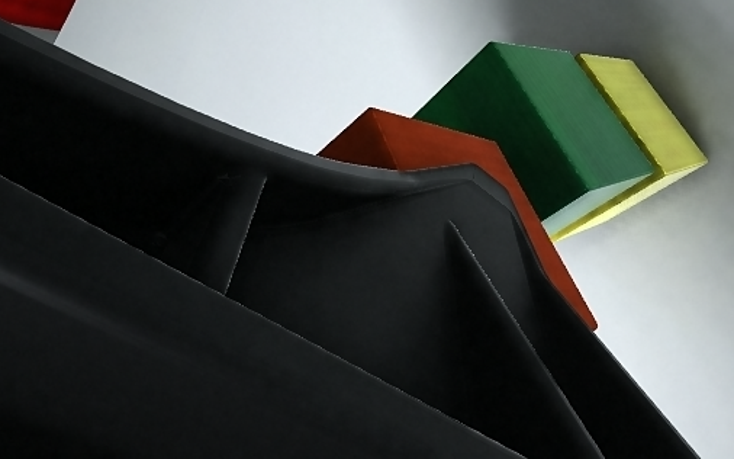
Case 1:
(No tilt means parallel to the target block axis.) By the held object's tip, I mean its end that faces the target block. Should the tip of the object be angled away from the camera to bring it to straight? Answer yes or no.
no
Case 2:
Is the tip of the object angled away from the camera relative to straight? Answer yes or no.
yes
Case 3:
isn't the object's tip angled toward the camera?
no
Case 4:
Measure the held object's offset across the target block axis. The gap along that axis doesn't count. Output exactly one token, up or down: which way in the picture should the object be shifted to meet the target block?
up
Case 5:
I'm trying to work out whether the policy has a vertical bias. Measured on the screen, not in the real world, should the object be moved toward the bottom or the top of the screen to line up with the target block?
Top
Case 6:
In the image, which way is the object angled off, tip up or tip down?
Tip down
